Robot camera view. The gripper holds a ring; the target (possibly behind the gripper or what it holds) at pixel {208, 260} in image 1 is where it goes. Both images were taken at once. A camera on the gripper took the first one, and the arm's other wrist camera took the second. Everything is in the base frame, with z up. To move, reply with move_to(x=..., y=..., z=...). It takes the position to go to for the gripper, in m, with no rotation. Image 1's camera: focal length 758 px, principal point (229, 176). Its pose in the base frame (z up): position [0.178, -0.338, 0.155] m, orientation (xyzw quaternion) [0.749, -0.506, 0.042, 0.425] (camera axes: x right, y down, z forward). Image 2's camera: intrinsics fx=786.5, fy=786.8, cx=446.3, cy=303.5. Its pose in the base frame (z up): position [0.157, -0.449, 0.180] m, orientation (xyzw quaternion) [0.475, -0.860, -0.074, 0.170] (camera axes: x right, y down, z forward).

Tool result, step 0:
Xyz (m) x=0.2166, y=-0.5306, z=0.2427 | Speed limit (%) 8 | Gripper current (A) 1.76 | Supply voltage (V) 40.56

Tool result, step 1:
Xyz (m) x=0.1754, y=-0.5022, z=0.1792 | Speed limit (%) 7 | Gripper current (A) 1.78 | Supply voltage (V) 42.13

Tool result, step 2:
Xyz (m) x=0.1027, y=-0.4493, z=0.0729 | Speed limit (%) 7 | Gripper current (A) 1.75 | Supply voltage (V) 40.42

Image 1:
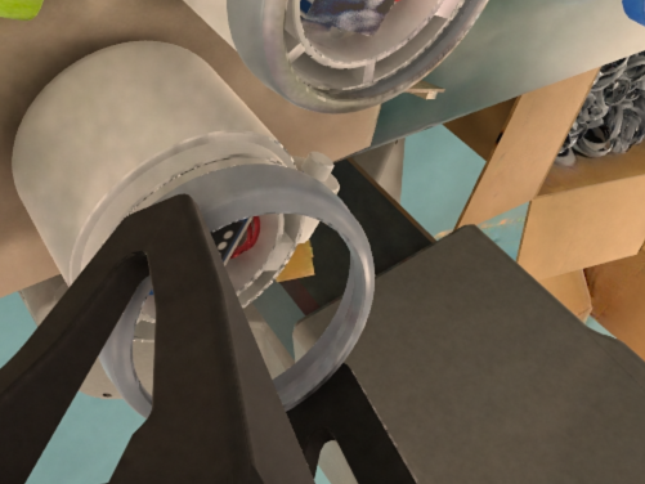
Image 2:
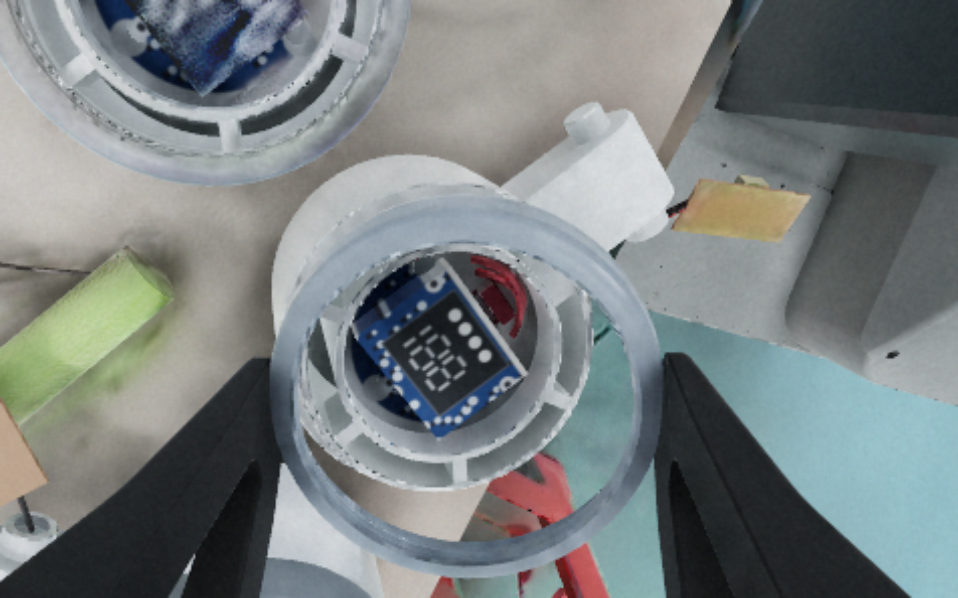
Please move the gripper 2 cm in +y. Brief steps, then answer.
Now at x=0.1027, y=-0.4493, z=0.0729
Move by x=0.0000, y=0.0200, z=0.0000
x: 0.1027 + 0.0000 = 0.1027
y: -0.4493 + 0.0200 = -0.4293
z: 0.0729 + 0.0000 = 0.0729
So: move_to(x=0.1027, y=-0.4293, z=0.0729)
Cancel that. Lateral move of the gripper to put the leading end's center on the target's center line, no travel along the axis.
move_to(x=0.1025, y=-0.4497, z=0.0729)
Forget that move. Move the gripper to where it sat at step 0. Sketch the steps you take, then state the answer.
Now at x=0.1027, y=-0.4493, z=0.0729
Move by x=0.1139, y=-0.0813, z=0.1698
x: 0.1027 + 0.1139 = 0.2166
y: -0.4493 - 0.0813 = -0.5306
z: 0.0729 + 0.1698 = 0.2427
So: move_to(x=0.2166, y=-0.5306, z=0.2427)
